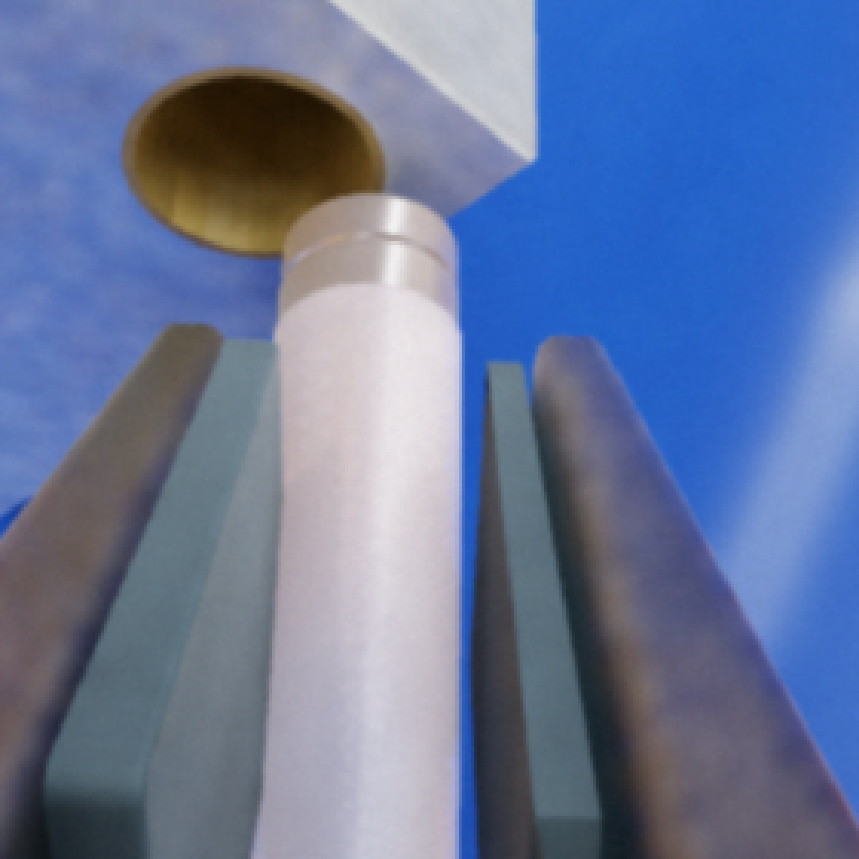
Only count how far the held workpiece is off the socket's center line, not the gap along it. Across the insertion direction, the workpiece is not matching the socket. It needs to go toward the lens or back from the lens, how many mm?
Toward the lens, 2.2 mm.
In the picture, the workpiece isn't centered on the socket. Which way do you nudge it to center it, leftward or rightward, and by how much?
Leftward, 8.4 mm
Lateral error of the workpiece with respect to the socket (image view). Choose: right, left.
Right
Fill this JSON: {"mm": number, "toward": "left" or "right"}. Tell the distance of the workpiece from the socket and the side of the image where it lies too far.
{"mm": 8.4, "toward": "right"}
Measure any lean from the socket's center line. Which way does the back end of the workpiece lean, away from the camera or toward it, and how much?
Away from the camera, 1.7 degrees.
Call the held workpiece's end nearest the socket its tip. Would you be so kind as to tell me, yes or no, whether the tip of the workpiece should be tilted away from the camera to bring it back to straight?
Yes
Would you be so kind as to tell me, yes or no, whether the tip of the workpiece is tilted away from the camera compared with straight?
No
